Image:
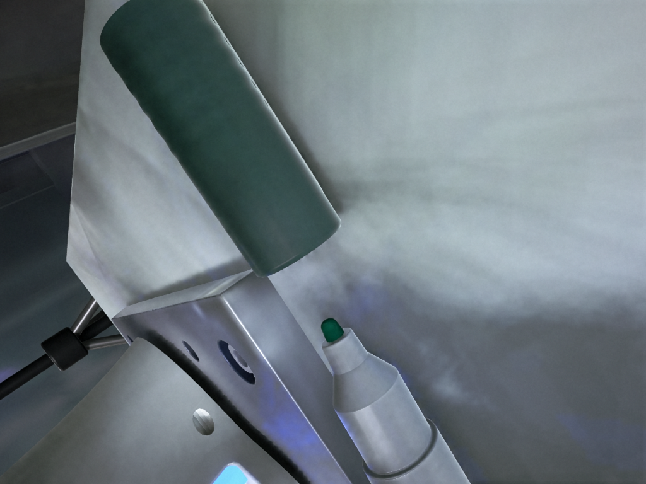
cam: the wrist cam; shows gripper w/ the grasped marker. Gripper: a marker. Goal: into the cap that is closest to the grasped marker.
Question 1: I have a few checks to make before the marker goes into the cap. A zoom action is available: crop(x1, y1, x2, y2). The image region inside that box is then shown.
crop(120, 140, 450, 470)
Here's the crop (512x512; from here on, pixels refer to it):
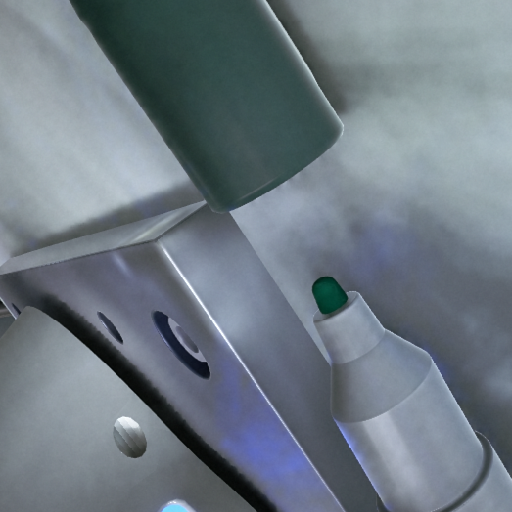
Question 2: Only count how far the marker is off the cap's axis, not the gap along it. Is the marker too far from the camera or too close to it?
Too far from the camera, by 9.7 mm.
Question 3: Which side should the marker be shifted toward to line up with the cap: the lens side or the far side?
the lens side
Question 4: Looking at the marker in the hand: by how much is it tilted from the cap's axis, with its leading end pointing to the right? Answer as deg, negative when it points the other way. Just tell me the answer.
4
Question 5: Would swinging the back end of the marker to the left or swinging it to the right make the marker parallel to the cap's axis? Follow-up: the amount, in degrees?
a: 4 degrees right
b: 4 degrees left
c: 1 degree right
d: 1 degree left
a
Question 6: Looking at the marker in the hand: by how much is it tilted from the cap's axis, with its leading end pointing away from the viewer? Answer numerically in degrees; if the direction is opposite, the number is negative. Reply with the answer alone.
5
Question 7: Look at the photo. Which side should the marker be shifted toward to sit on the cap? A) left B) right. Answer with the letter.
B
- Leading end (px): (319, 279)
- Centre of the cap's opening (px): (280, 170)
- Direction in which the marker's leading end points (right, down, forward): [-0.49, -0.87, -0.07]
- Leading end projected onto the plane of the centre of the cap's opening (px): (250, 176)
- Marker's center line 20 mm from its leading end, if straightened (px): (399, 397)
